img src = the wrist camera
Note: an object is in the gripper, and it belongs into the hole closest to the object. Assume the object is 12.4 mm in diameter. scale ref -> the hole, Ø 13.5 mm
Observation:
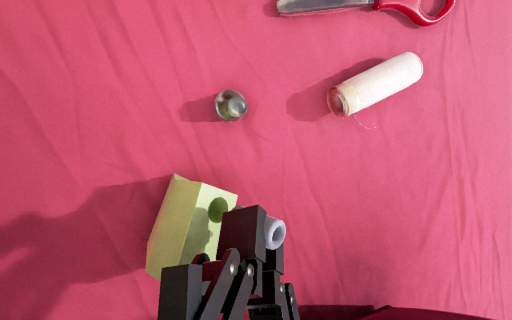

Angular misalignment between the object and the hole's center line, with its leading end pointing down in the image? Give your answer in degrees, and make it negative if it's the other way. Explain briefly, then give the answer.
Leading end at (236, 217)
20 mm back along its center line: (268, 231)
If it were straight, that would be at (268, 225)
The difference has a component of 6.3 px down in the image
At about 2.47 px/mm, that's 6.3 / 2.47 = 2.6 mm
Its rear end leans asin(2.6 / 20) = 7° that way, so its leading end points up in the image
So: -7
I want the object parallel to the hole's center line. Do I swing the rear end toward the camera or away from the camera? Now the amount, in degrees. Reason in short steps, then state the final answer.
If it were straight, the object would be seen about 44° from end-on
It's seen about 48° from end-on
Its rear end leans 48 - 44 = 4° away from the camera, so its leading end points toward the camera
So: toward, 4 degrees
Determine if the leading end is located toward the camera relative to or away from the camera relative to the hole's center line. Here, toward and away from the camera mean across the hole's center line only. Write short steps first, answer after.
Leading end at (236, 217), hole at (218, 210)
Gap along the axis ≈ 16.5 mm
Pushed straight in, it lands at (214, 212)
Its miss has a component of 3.6 px toward the camera
Scale that way ≈ 1.5 px/mm
Offset = 3.6 / 1.5 = 2.4 mm
So: toward
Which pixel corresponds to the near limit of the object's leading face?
(226, 215)
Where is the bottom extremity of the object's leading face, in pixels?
(231, 230)
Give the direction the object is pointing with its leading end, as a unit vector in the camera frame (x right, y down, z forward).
[-0.73, -0.14, 0.67]
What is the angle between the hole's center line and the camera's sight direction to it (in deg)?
40 degrees
